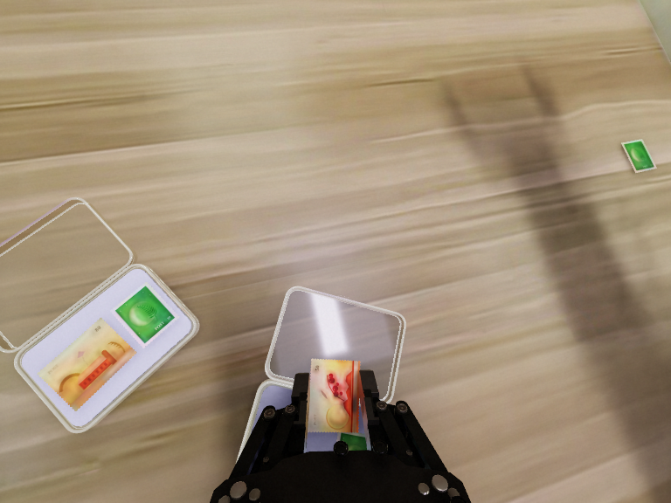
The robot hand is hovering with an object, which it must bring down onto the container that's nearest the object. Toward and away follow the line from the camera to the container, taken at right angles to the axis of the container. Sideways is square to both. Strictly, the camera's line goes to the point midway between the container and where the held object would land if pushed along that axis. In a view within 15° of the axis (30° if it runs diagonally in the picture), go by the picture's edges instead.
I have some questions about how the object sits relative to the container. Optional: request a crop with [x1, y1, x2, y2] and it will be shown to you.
[130, 103, 530, 503]
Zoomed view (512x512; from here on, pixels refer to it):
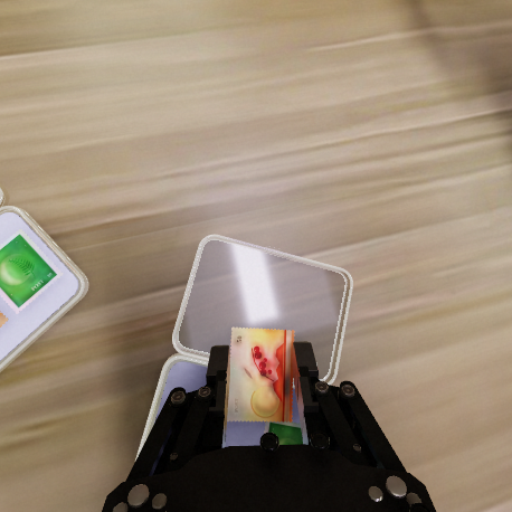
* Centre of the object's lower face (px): (261, 373)
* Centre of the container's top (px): (252, 371)
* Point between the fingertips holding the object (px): (261, 356)
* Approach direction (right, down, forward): [-0.13, 0.22, 0.97]
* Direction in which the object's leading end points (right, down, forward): [-0.03, 0.22, 0.98]
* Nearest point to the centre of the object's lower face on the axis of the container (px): (252, 373)
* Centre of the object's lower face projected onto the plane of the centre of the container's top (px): (260, 372)

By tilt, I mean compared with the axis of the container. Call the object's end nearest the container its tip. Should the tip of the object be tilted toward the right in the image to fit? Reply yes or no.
no

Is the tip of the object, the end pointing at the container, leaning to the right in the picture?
Yes

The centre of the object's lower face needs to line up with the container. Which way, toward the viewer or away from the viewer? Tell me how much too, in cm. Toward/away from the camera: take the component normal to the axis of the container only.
0.2 cm toward

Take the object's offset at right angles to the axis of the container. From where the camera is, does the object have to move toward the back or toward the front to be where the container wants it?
front
